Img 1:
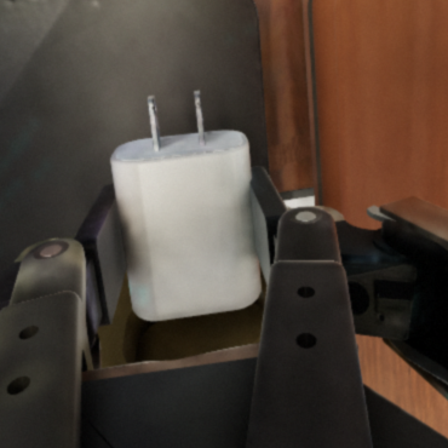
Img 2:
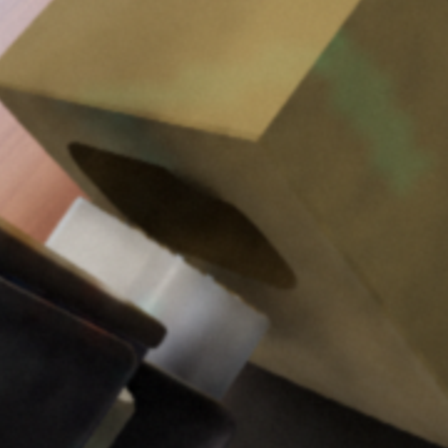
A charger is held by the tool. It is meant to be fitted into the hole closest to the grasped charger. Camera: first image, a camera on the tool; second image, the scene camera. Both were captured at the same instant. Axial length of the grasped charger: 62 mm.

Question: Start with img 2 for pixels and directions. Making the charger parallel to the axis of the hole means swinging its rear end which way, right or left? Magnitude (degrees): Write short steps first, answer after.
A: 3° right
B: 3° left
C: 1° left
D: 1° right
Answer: Leading end at (171, 255)
10 mm back along its center line: (134, 309)
If it were straight, that would be at (132, 307)
The difference has a component of 3.1 px right
At about 6.58 px/mm, that's 3.1 / 6.58 = 0.5 mm
Its rear end leans asin(0.5 / 10) = 3° that way, so its leading end points left
Final answer: B
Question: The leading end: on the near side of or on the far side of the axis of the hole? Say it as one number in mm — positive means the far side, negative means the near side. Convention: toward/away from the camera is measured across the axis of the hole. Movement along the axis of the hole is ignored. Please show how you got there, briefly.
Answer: Img 2: leading end at (171, 255), hole at (175, 215)
Img 1: leading end at (197, 291), hole at (195, 317)
Let g be the gap along the axis, d the offset away from img 2's camera, and s the offset to the right in img 2
s ≈ 3.2 mm
In img 2 it looks 5.4 mm out along the axis: 0.97 g + 0.26 d = 5.4
In img 1 it looks 3.0 mm across the axis (right is positive): 0.89 d - 0.46 s = 3.0
Solving: g = 4.2 mm, d = 5.0 mm
Final answer: +5.0
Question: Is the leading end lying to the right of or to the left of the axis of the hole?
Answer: Right
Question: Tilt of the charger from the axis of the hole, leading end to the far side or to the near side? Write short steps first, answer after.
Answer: If it were straight, the charger would be seen about 77° from end-on
It's seen about 88° from end-on
Its rear end leans 88 - 77 = 11° to the far side, so its leading end points to the near side
Final answer: Near side
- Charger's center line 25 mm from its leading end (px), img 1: (188, 215)
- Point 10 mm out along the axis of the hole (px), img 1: (187, 291)
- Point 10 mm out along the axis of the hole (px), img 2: (135, 267)
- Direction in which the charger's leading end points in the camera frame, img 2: [0.55, -0.80, 0.23]
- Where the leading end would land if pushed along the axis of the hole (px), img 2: (187, 234)
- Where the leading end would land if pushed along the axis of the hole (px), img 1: (200, 301)
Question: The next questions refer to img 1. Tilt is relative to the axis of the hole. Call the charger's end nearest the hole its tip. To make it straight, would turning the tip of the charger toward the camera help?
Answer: No
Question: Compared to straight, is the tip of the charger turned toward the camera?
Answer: Yes
